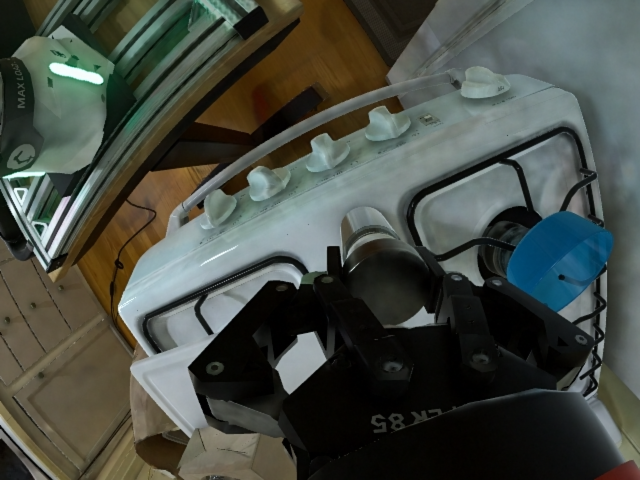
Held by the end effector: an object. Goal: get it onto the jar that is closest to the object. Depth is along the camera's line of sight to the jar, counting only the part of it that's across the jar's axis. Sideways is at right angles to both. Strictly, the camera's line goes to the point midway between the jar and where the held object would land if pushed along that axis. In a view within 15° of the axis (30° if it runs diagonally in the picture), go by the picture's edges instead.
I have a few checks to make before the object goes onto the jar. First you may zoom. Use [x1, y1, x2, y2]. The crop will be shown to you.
[290, 160, 470, 340]
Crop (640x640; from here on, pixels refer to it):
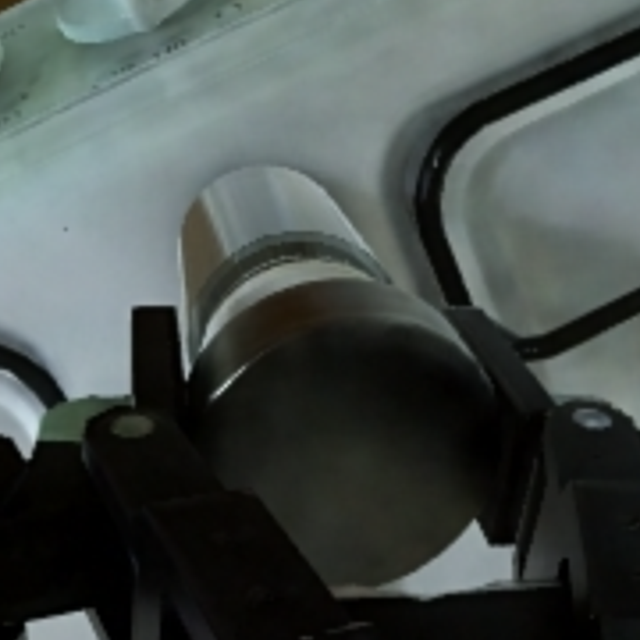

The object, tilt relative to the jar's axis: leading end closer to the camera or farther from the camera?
closer

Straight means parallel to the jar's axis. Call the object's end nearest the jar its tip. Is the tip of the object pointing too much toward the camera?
Yes

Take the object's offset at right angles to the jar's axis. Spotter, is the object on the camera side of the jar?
Yes

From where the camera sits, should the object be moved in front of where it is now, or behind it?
behind

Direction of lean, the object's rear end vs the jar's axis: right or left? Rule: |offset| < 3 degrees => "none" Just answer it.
none
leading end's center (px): [328, 417]
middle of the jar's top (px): [311, 377]
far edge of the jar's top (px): [345, 471]
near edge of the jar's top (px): [274, 276]
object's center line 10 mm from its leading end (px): [342, 454]
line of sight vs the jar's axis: 23 degrees
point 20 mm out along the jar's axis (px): [328, 423]
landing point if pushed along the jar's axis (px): [299, 338]
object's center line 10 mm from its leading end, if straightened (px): [339, 447]
